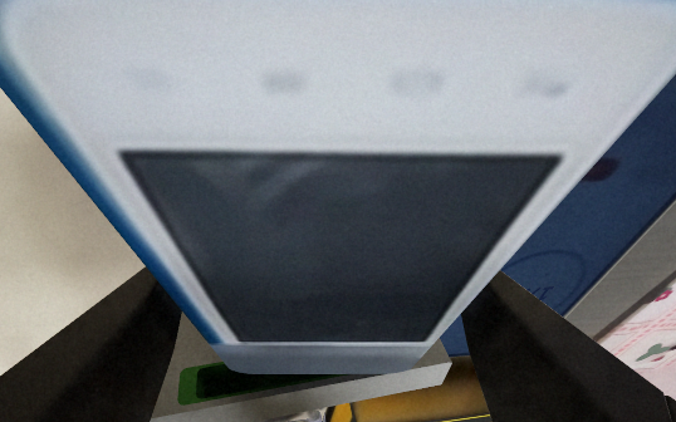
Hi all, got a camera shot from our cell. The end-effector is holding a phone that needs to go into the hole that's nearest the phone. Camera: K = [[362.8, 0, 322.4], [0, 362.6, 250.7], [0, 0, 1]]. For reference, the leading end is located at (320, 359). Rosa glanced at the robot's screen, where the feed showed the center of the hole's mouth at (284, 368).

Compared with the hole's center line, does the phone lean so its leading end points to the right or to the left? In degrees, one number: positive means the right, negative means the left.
1.2
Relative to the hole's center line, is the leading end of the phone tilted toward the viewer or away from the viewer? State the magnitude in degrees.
Away, 15.0 degrees
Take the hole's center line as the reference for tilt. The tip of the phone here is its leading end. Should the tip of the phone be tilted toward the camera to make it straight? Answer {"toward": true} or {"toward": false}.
{"toward": true}
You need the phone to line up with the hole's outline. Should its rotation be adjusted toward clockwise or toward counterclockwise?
It should be adjusted toward counterclockwise.
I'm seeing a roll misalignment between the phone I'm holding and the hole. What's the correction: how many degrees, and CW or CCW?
11.1° CCW
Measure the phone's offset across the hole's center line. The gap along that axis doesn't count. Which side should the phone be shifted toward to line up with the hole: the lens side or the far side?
the far side
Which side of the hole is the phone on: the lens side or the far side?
the lens side
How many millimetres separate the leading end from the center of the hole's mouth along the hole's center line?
6.8 mm
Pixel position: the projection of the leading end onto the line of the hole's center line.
(283, 358)
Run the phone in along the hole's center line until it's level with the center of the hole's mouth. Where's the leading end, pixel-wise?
(320, 369)
